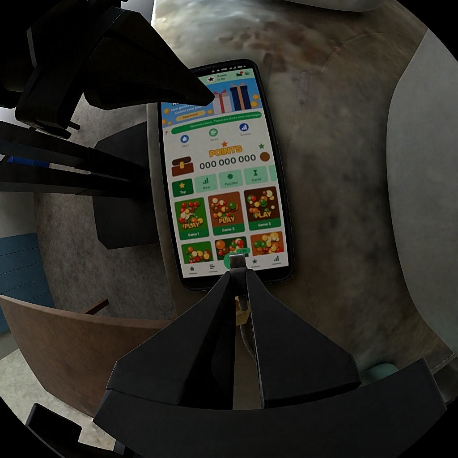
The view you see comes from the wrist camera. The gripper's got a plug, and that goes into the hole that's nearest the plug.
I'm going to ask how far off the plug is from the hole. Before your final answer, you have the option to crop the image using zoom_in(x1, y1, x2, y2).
zoom_in(190, 240, 290, 340)
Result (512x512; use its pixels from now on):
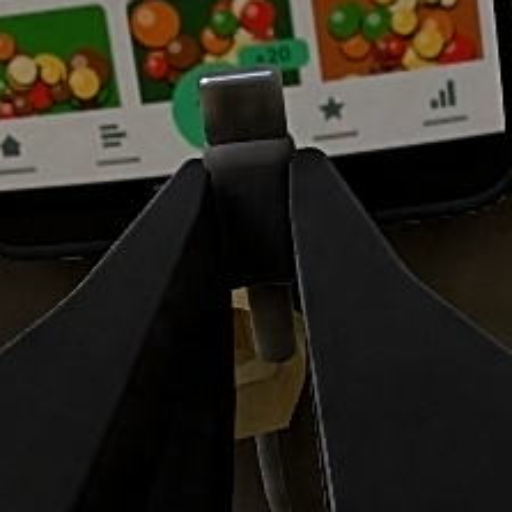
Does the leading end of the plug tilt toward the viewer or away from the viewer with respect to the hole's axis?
Toward
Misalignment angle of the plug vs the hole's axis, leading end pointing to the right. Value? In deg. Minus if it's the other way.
-5
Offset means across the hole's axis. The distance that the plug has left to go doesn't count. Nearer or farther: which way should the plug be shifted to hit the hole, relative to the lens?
Farther
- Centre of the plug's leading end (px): (276, 348)
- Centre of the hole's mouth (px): (230, 337)
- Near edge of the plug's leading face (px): (281, 363)
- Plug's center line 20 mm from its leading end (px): (258, 213)
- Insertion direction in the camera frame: [0.18, 0.79, 0.58]
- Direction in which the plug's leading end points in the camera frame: [0.14, 0.92, 0.37]
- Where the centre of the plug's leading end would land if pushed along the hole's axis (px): (279, 358)
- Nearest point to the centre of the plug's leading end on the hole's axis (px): (227, 327)
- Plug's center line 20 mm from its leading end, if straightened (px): (251, 250)
